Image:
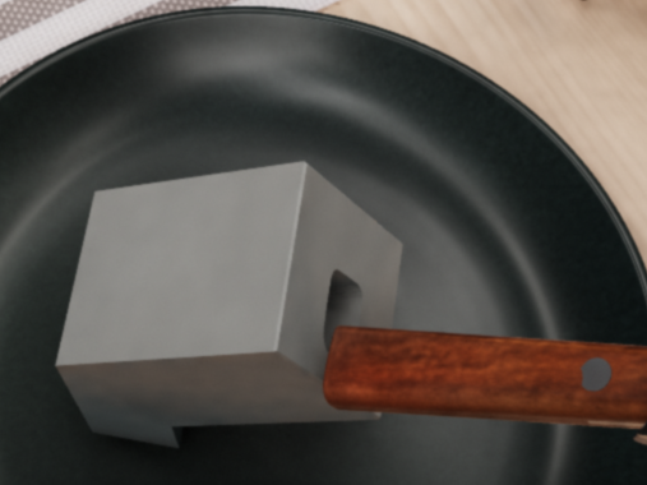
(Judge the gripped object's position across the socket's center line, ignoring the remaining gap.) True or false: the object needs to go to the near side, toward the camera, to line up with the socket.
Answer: False
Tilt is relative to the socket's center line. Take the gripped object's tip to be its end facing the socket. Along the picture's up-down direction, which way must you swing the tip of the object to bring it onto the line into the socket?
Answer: Downward
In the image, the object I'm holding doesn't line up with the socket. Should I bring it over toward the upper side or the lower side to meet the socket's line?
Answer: upper
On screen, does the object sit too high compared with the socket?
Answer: No
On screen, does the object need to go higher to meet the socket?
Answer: Yes
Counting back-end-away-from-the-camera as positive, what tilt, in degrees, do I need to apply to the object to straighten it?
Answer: 3 degrees
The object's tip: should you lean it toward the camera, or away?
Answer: toward
